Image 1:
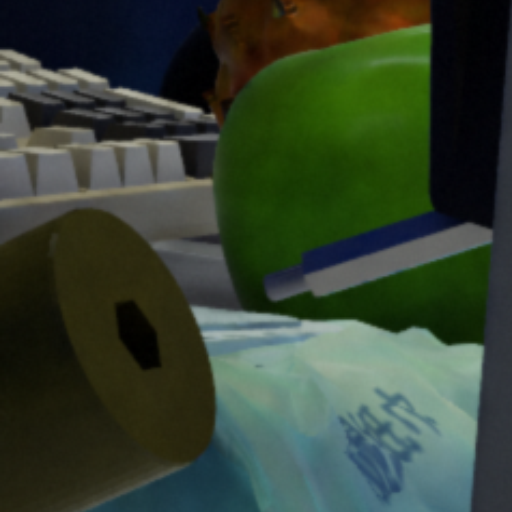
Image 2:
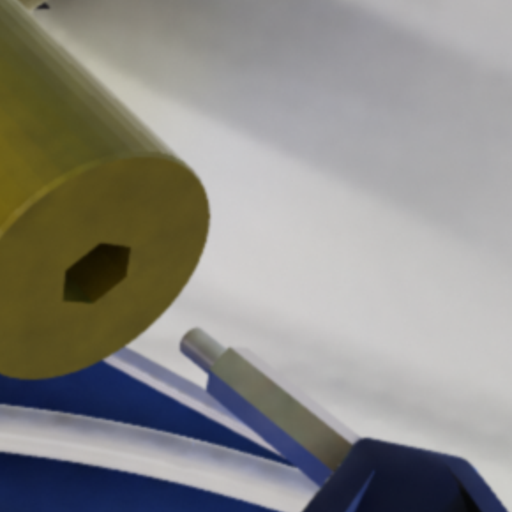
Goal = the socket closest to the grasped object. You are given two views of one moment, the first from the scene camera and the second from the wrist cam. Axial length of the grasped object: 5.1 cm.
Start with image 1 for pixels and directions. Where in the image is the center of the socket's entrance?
x=137, y=334

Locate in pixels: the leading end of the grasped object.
x=268, y=288

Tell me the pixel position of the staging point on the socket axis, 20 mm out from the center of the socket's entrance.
x=298, y=261

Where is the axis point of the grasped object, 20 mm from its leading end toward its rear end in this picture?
x=444, y=232

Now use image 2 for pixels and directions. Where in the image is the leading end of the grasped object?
x=189, y=339

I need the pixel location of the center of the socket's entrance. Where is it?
x=96, y=273

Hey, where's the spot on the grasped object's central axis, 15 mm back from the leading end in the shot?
x=303, y=431

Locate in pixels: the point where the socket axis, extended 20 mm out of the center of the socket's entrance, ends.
x=211, y=403

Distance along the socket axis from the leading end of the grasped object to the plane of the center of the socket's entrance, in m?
0.014 m

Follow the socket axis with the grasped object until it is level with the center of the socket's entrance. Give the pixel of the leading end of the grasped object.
x=107, y=248

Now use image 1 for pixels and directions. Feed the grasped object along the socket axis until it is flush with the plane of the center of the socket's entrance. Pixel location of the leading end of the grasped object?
x=154, y=340

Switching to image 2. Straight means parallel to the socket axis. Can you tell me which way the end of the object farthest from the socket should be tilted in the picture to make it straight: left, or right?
Left

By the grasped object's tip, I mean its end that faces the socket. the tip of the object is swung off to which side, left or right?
left

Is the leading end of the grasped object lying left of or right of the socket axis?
Right

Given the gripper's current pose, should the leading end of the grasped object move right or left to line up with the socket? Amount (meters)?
Left, 0.002 m

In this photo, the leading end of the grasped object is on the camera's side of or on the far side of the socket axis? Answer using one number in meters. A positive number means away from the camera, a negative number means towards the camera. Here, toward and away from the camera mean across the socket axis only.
-0.002
